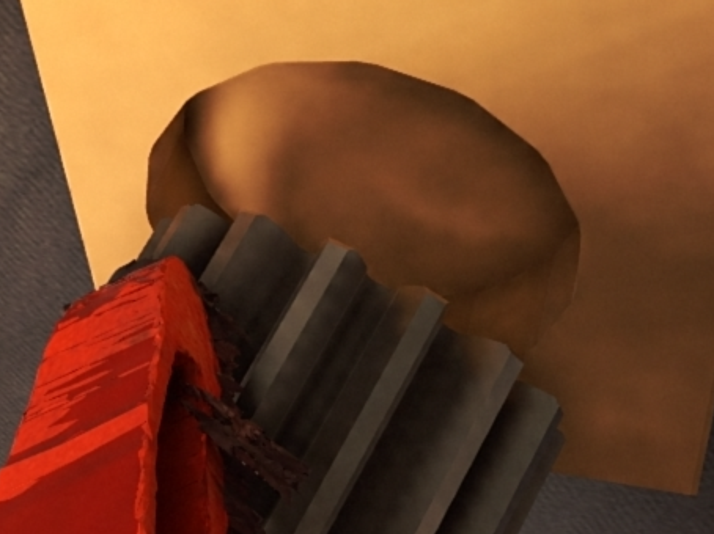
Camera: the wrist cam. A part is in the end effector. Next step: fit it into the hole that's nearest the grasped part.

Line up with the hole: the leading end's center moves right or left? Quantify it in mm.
3.0 mm left
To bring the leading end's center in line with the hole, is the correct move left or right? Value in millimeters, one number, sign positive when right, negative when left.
-3.0
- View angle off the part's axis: 74 degrees
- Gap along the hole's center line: 11.3 mm
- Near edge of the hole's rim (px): [403, 70]
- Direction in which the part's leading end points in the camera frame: [0.51, -0.83, 0.23]
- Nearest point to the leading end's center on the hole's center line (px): [325, 319]
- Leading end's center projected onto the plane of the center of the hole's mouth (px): [381, 248]
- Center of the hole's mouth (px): [352, 237]
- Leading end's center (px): [356, 331]
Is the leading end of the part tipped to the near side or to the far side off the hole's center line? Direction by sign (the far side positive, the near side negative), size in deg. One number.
-24
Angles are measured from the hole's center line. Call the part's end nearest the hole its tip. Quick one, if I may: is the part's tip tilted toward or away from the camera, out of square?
Toward
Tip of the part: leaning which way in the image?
Right
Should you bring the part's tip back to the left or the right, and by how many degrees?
The left, 11°
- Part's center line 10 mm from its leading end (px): [305, 421]
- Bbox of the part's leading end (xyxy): [164, 202, 566, 447]
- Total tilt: 26 degrees
